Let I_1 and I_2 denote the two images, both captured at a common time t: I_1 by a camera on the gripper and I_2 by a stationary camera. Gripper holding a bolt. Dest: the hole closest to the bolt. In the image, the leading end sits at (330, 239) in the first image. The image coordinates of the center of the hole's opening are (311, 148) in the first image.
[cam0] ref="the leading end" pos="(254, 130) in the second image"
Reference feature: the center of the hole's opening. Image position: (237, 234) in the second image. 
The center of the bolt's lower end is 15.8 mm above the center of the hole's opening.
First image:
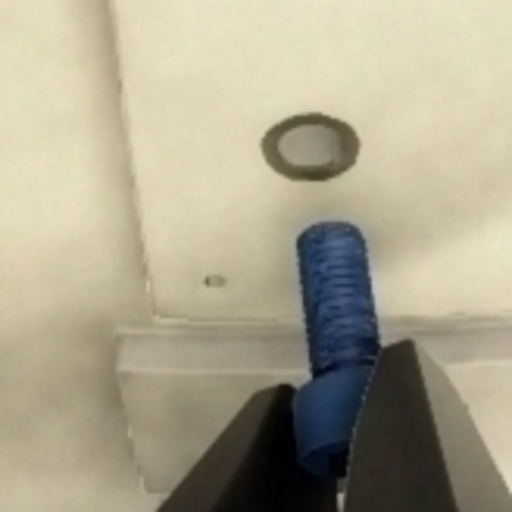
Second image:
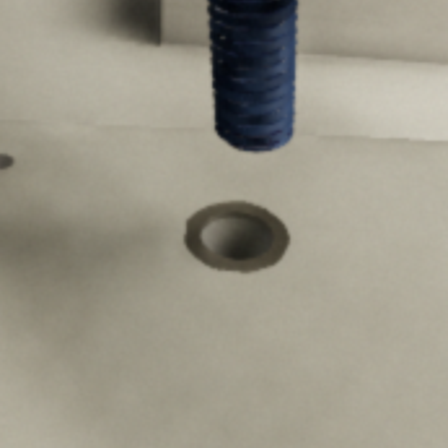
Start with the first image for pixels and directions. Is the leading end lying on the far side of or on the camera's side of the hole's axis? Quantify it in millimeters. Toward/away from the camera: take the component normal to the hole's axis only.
0.1 mm to the camera's side
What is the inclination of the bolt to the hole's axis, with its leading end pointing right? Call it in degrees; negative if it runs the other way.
-3
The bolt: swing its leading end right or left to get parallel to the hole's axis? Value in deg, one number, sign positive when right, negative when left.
3
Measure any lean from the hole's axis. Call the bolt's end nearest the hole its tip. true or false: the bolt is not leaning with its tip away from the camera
true
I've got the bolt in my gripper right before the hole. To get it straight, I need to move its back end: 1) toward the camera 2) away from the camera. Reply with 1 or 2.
1
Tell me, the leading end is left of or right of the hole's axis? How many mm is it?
1.6 mm right
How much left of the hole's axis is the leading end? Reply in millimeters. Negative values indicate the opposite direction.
-1.6
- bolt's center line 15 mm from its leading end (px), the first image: (344, 350)
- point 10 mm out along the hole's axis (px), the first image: (314, 205)
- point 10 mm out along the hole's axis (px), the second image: (245, 166)
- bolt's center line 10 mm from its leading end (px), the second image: (253, 43)
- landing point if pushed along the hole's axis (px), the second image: (240, 243)
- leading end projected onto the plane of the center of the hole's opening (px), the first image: (323, 147)
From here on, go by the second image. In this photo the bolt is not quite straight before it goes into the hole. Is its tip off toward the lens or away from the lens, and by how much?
Away from the lens, 5°
